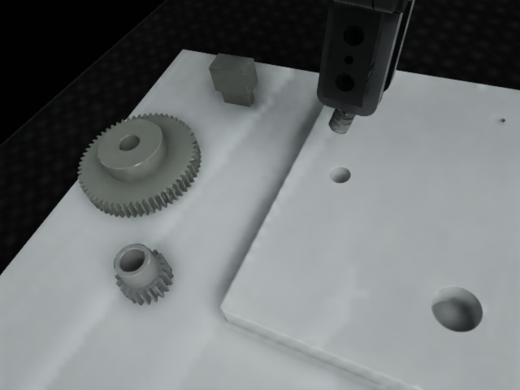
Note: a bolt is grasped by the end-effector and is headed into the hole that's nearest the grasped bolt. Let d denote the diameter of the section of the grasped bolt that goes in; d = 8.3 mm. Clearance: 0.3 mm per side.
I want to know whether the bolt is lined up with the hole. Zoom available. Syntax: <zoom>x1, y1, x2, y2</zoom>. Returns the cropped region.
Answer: <zoom>280, 100, 390, 210</zoom>
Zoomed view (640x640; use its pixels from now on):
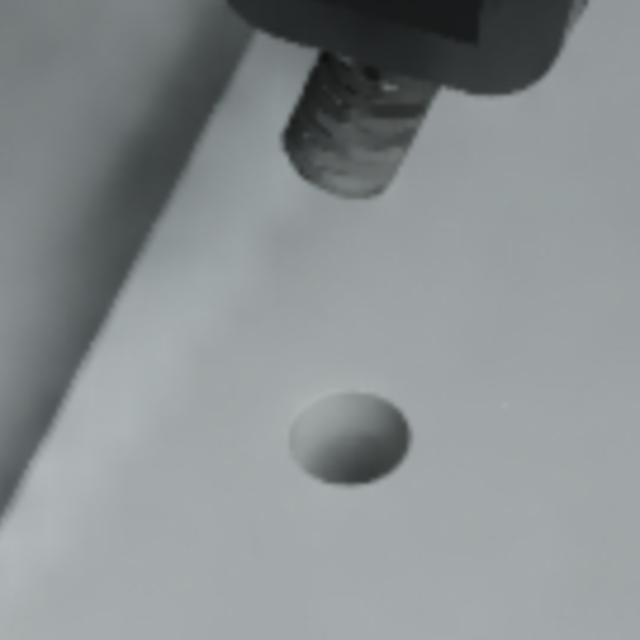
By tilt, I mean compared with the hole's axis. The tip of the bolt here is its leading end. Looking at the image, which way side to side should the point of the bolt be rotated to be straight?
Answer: Right
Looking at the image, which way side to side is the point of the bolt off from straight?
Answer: Left
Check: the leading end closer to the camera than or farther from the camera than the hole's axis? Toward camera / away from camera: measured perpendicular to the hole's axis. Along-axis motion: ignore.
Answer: Farther
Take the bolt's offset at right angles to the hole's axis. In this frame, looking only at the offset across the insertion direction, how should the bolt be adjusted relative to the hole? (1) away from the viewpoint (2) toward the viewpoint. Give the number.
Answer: 2
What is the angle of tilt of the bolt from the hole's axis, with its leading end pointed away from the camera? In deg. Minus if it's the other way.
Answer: -7
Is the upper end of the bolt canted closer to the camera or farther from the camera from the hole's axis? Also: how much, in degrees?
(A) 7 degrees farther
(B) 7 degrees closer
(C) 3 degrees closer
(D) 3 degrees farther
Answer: A
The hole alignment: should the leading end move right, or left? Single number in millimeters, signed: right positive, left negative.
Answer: +0.5
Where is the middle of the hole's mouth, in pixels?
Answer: (349, 436)
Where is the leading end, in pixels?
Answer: (335, 160)
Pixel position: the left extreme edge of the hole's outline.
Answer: (288, 438)
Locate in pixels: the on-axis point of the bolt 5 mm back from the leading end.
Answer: (362, 105)
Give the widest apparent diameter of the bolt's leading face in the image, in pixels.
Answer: 121 px
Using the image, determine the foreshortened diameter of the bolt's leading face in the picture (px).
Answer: 71 px
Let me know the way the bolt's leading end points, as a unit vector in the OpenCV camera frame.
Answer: [-0.24, 0.64, 0.73]
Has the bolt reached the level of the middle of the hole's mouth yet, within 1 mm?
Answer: No
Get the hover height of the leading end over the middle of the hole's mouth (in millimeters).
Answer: 27.5 mm
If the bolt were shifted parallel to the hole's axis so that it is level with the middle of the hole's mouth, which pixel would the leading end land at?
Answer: (342, 410)
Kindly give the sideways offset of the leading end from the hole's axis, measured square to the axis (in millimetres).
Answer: 2.6 mm
